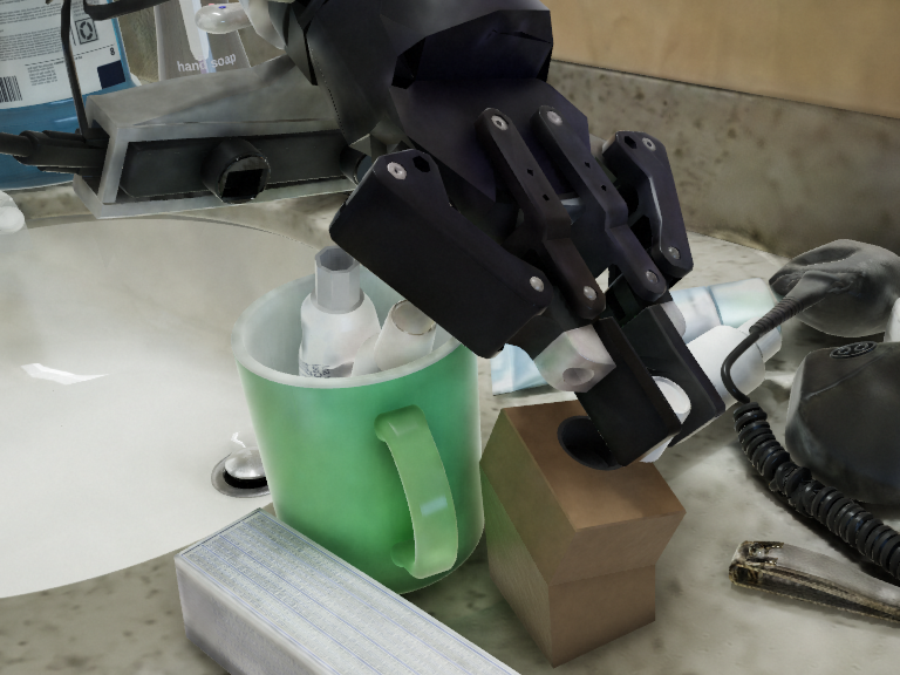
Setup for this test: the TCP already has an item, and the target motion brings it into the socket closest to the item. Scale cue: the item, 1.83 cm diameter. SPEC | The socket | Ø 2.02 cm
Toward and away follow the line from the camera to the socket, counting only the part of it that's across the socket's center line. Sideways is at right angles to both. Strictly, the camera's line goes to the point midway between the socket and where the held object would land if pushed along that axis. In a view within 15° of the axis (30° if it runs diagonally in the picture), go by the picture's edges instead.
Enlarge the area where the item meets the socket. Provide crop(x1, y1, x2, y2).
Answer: crop(480, 350, 700, 570)
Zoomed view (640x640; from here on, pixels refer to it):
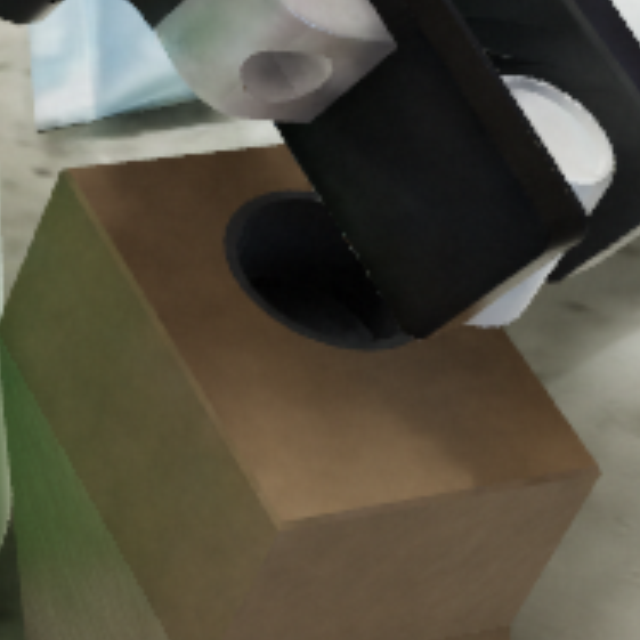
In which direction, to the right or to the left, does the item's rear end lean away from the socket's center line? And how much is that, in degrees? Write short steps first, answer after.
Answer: Leading end at (445, 260)
10 mm back along its center line: (497, 193)
If it were straight, that would be at (482, 189)
The difference has a component of 15.0 px to the right
At about 10.39 px/mm, that's 15.0 / 10.39 = 1.4 mm
Its rear end leans asin(1.4 / 10) = 8° that way, so its leading end points to the left
Answer: 8° right
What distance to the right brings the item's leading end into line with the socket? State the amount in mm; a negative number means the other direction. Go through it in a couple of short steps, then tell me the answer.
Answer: Leading end at (445, 260), socket at (330, 268)
Gap along the axis ≈ 5.9 mm
Pushed straight in, it lands at (424, 300)
Its miss has a component of 98.0 px to the right
Scale that way ≈ 10.06 px/mm
Offset = 98.0 / 10.06 = 9.7 mm
Answer: -9.7
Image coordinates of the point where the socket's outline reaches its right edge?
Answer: (421, 315)
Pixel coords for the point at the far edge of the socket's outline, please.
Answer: (360, 213)
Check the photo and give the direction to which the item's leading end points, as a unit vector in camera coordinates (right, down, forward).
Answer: [-0.41, 0.70, 0.58]
